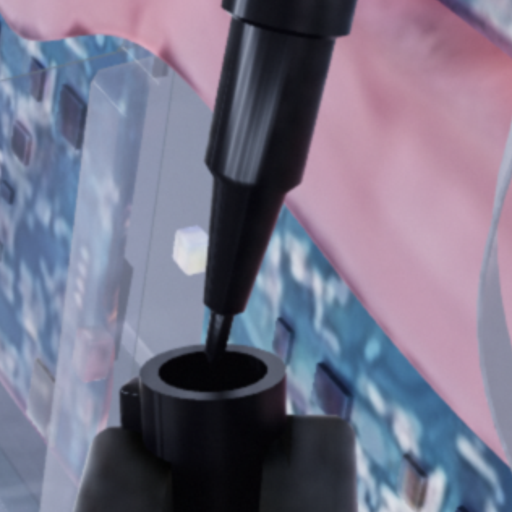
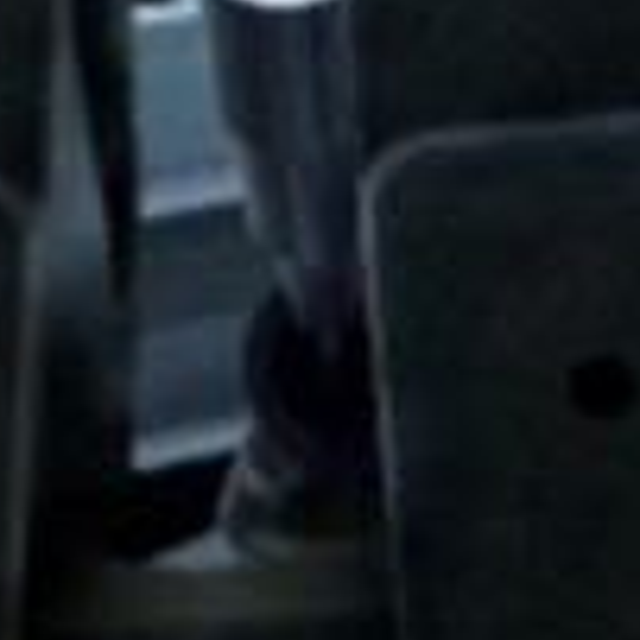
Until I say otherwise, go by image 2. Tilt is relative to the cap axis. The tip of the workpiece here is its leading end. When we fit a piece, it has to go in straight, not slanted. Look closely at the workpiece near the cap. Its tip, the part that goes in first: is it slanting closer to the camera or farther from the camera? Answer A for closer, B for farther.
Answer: A
